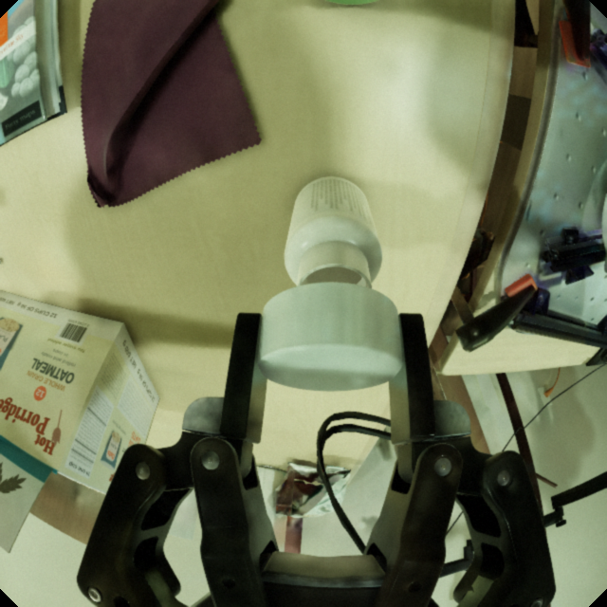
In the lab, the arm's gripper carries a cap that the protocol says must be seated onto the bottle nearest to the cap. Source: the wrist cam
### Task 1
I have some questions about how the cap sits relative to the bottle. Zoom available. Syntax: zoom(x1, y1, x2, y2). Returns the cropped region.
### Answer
zoom(170, 120, 500, 450)
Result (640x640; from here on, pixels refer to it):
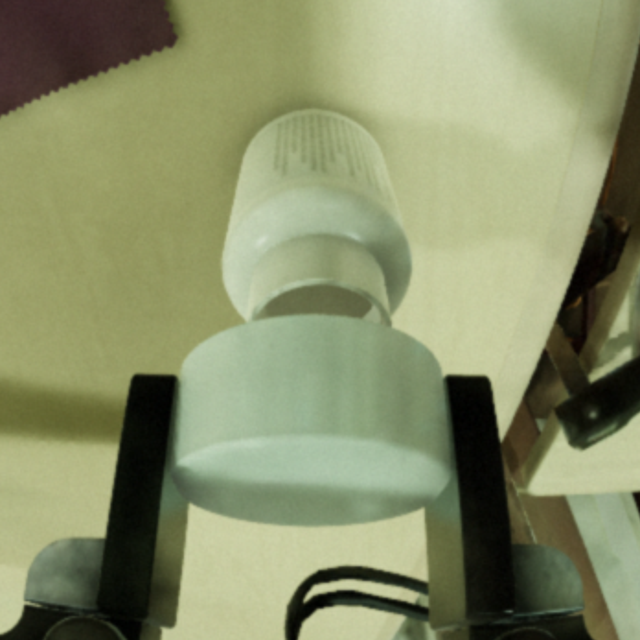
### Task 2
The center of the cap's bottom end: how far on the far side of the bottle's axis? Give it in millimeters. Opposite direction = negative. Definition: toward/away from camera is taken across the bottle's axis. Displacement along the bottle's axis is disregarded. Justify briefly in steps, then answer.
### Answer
Leading end at (311, 389), bottle at (319, 340)
Gap along the axis ≈ 30.3 mm
Pushed straight on, it lands at (310, 282)
Its miss has a component of 57.7 px to the near side
Scale that way ≈ 3.56 px/mm
Offset = 57.7 / 3.56 = 16.2 mm
=> -16.2
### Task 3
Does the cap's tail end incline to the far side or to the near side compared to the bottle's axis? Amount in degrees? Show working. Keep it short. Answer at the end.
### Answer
If it were straight, the cap would be seen about 47° from end-on
It's seen about 62° from end-on
Its tail end leans 62 - 47 = 15° to the far side, so its leading end points to the near side
=> Far side, 15°
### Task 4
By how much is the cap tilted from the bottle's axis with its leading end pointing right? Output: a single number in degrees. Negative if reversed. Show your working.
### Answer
Leading end at (311, 389)
10 mm back along its center line: (310, 444)
If it were straight, that would be at (311, 436)
The difference has a component of 0.4 px left
At about 6.3 px/mm, that's 0.4 / 6.3 = 0.1 mm
Its tail end leans asin(0.1 / 10) = 1° that way, so its leading end points right
=> +1
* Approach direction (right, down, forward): [0.06, -0.69, 0.72]
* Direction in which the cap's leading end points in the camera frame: [0.05, -0.86, 0.52]
